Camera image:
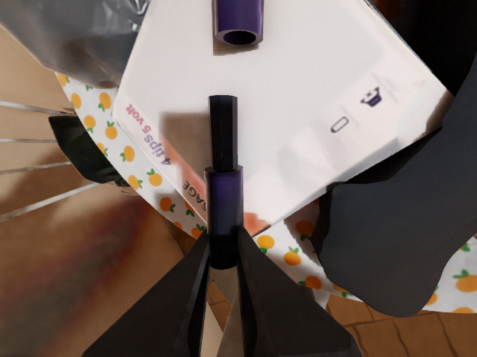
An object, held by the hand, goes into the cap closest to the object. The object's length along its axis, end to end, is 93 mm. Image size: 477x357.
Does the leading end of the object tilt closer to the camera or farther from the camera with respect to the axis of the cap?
farther

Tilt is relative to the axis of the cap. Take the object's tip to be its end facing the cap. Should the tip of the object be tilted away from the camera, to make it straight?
No

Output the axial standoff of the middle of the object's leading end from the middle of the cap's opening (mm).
24.0 mm

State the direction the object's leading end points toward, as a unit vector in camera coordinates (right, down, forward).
[0.00, -0.95, -0.31]

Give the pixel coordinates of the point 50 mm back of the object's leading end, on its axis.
[225, 196]

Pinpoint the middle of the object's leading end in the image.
[222, 97]

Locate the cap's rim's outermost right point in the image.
[256, 38]

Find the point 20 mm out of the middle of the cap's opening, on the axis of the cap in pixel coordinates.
[239, 89]

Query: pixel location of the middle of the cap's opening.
[239, 38]

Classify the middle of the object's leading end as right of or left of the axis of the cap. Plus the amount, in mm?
left, 8.0 mm

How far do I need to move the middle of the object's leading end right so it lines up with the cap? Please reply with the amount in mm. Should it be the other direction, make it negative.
8.0

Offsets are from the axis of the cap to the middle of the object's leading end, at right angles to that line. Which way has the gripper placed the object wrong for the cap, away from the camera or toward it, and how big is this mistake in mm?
Toward the camera, 4.6 mm.

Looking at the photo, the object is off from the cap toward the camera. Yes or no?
Yes

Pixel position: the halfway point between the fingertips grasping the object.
[223, 231]

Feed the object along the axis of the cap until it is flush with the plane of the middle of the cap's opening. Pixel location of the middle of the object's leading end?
[220, 32]

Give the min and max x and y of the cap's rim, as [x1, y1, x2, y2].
[223, 30, 256, 44]

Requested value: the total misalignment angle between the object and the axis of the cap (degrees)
2 deg
